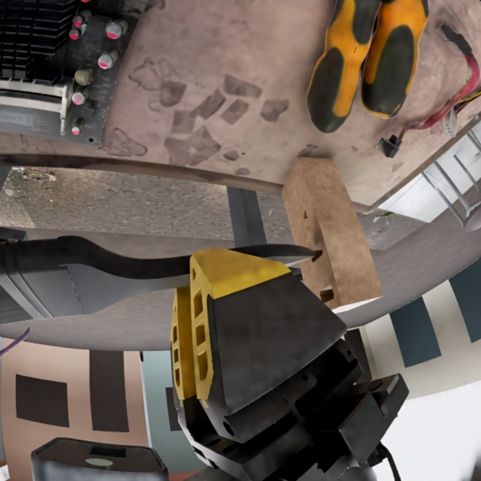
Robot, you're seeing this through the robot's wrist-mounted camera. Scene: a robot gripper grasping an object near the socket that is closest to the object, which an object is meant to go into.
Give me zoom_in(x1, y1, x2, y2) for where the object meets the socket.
zoom_in(240, 200, 350, 310)
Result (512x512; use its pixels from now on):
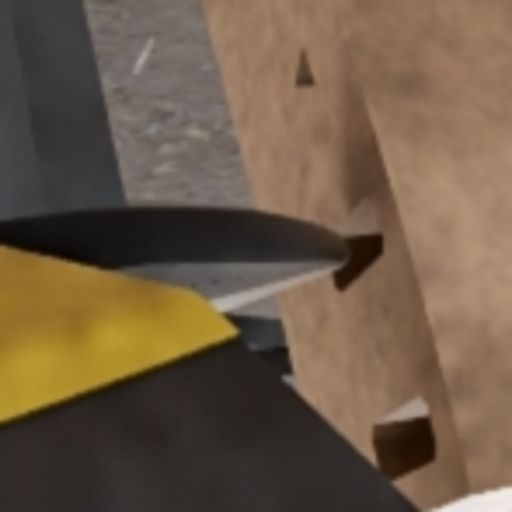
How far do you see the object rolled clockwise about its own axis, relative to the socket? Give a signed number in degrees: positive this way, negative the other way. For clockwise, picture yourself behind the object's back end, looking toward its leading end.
-5
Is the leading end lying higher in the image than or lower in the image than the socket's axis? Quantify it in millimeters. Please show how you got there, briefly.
Leading end at (340, 248), socket at (353, 246)
Gap along the axis ≈ 2.3 mm
Pushed straight in, it lands at (353, 247)
Its miss has a component of 0.9 px toward the bottom of the picture
Scale that way ≈ 6.5 px/mm
Offset = 0.9 / 6.5 = 0.1 mm
=> 0.1 mm lower
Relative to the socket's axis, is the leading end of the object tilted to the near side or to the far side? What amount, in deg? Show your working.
If it were straight, the object would be seen about 63° from end-on
It's seen about 40° from end-on
Its back end leans 63 - 40 = 23° to the near side, so its leading end points to the far side
=> 23 deg to the far side
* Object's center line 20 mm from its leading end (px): (252, 263)
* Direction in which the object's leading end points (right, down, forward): [0.83, -0.07, 0.55]
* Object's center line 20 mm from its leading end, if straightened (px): (221, 260)
